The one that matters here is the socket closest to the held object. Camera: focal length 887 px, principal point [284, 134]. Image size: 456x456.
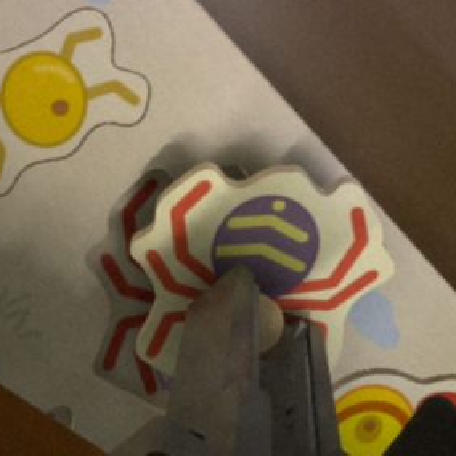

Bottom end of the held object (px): [258, 279]
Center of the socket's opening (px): [208, 288]
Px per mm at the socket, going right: 4.0
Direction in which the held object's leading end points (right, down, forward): [-0.08, -0.43, 0.90]
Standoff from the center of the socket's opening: 16 mm
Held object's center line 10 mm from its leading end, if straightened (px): [272, 294]
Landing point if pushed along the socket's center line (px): [238, 258]

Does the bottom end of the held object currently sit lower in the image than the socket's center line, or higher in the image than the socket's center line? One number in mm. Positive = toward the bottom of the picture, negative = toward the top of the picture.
-7

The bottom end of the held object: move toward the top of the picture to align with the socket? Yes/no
No

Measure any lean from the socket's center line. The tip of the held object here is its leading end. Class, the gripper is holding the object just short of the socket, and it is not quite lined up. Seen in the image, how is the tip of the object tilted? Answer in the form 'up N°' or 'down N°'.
up 15°

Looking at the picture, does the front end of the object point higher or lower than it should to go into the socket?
higher

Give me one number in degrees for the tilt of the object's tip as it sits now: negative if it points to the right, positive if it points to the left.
-14°

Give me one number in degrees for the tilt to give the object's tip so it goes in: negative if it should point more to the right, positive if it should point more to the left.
+14°
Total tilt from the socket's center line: 21°
